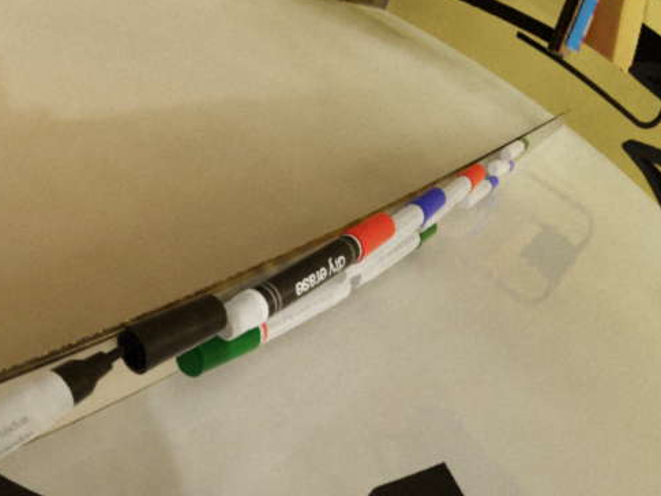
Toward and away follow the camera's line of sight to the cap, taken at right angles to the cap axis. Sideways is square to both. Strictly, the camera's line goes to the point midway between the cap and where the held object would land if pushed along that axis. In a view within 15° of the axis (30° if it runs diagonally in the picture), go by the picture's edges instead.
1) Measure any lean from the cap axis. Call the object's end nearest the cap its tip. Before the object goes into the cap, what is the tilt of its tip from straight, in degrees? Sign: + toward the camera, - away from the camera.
-2°

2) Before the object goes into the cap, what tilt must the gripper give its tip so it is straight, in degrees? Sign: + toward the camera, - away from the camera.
+2°

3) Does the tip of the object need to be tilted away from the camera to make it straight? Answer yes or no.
no

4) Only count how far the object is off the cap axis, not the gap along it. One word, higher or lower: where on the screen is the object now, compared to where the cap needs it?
higher

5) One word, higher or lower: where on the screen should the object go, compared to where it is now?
lower

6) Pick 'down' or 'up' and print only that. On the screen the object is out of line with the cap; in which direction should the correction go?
down

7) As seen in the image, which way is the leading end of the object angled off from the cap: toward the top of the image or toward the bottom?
top

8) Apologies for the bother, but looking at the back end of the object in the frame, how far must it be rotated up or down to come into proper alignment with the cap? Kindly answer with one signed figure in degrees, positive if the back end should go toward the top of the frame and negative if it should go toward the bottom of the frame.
+8°

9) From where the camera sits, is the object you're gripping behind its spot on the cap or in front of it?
In front
